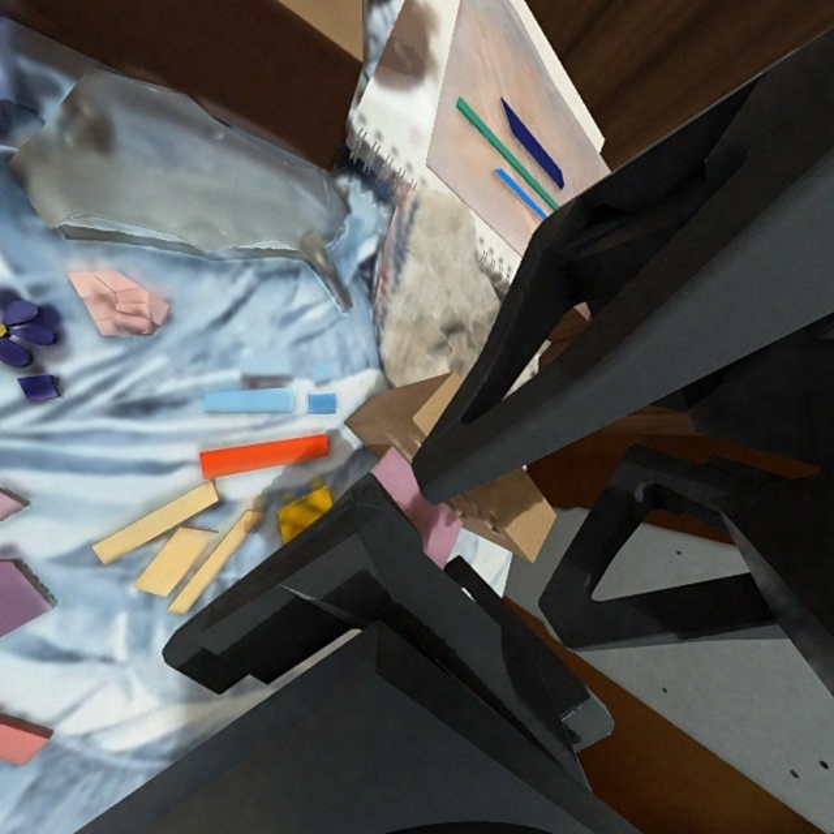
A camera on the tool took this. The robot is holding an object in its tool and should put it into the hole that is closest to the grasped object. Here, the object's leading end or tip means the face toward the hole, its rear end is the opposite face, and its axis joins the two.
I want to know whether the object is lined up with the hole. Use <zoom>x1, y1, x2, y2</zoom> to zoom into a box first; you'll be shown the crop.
<zoom>350, 390, 500, 540</zoom>
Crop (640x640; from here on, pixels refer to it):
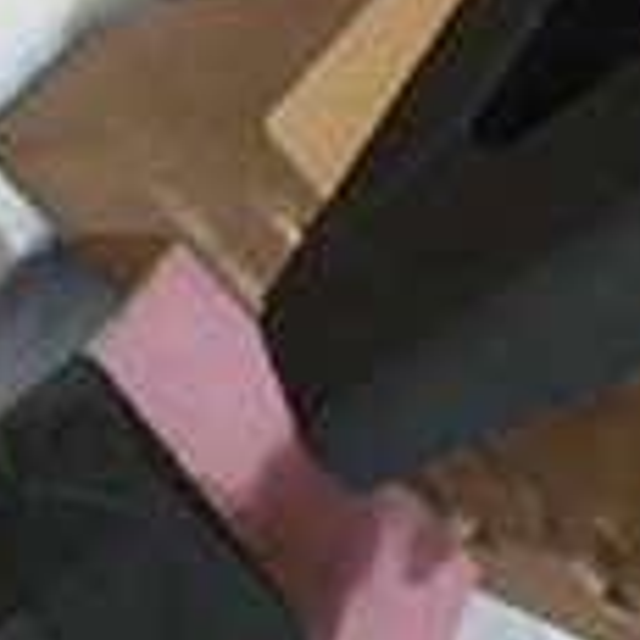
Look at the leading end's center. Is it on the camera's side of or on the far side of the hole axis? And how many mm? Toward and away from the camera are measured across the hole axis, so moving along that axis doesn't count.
Can't tell exactly from this view: somewhere between 4.0 mm to the camera's side and 9.0 mm to the far side. I'd look again from closer, or from another side.
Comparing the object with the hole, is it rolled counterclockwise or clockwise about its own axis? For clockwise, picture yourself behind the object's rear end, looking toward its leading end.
counterclockwise
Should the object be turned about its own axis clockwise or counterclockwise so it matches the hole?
clockwise
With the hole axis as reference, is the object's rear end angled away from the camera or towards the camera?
towards
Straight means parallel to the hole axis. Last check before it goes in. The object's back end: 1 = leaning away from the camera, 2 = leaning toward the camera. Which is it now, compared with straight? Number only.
2
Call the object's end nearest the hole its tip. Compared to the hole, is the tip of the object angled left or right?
Left.
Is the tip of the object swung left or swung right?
It's swung left.
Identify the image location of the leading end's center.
[331, 413]
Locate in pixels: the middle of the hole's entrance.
[343, 392]
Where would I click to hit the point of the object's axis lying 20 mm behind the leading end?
[261, 531]
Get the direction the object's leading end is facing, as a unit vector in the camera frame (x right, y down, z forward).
[0.48, -0.62, 0.61]
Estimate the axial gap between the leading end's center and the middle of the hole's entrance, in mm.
3.1 mm
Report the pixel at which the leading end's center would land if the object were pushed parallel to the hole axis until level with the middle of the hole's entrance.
[344, 395]
